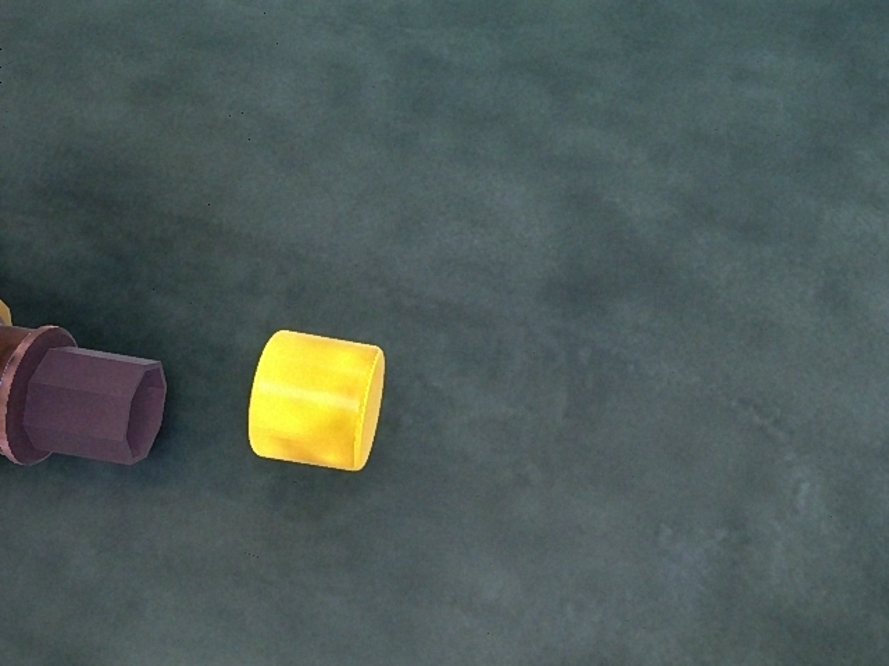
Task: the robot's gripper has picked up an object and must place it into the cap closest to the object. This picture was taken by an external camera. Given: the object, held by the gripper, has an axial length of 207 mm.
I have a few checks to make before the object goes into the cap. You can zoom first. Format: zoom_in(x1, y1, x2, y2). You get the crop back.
zoom_in(0, 306, 360, 666)
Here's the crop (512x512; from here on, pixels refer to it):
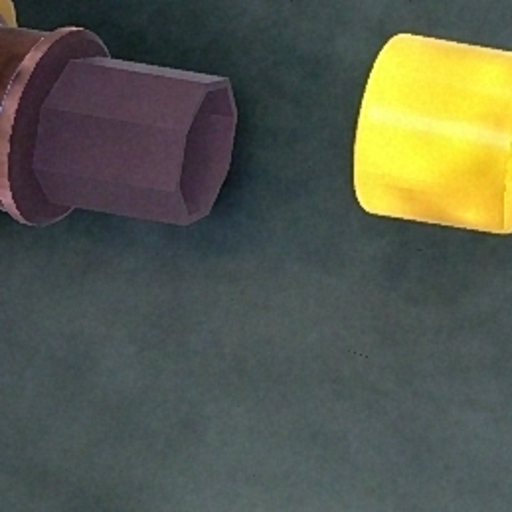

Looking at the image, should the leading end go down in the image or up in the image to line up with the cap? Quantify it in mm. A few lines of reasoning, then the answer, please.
Leading end at (209, 150), cap at (380, 120)
Gap along the axis ≈ 24.8 mm
Pushed straight in, it lands at (361, 176)
Its miss has a component of 57.7 px down in the image
Scale that way ≈ 6.28 px/mm
Offset = 57.7 / 6.28 = 9.2 mm
So: up, 9.2 mm

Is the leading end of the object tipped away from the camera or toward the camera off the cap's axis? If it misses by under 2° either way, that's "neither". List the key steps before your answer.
Leading end at (209, 150)
20 mm back along its center line: (86, 130)
If it were straight, that would be at (88, 130)
The difference has a component of 1.6 px toward the camera
At about 3.11 px/mm, that's 1.6 / 3.11 = 0.5 mm
Its rear end leans asin(0.5 / 20) = 1° that way, so its leading end points away from the camera
So: neither

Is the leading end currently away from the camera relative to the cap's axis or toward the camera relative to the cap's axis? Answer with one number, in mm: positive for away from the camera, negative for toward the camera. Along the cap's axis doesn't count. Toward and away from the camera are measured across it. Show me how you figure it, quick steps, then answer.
Leading end at (209, 150), cap at (380, 120)
Gap along the axis ≈ 24.8 mm
Pushed straight in, it lands at (361, 176)
Its miss has a component of 8.2 px toward the camera
Scale that way ≈ 1.59 px/mm
Offset = 8.2 / 1.59 = 5.2 mm
So: -5.2

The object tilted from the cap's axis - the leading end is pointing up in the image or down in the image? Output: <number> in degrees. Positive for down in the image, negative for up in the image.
0

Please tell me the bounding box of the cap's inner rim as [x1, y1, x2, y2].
[354, 43, 403, 198]

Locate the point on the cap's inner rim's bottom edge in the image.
(365, 199)

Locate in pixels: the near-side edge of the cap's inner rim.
(359, 115)

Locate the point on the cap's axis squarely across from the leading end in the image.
(233, 96)
